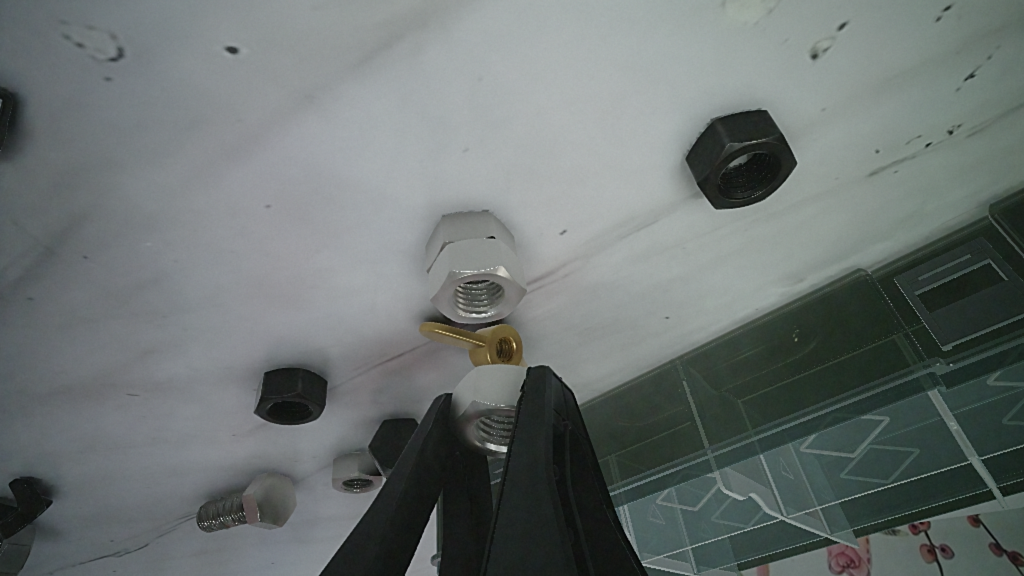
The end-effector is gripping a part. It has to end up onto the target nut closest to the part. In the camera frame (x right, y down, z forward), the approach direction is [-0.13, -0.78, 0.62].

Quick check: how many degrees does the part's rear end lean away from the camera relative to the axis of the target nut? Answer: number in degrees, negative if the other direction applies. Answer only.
-7

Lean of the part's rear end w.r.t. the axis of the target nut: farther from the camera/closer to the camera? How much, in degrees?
7° closer

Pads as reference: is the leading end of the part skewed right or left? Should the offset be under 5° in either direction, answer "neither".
neither

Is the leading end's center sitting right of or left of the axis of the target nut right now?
Right

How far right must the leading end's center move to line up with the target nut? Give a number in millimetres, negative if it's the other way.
-4

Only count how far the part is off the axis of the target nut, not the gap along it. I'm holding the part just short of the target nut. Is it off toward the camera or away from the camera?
It's off away from the camera.

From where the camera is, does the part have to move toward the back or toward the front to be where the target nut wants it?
front
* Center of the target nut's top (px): (480, 299)
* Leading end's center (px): (506, 392)
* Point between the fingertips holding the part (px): (501, 397)
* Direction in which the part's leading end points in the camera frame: [0.06, -0.71, 0.70]
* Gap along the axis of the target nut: 27 mm
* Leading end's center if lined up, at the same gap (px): (490, 386)
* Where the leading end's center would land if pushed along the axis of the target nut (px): (494, 306)
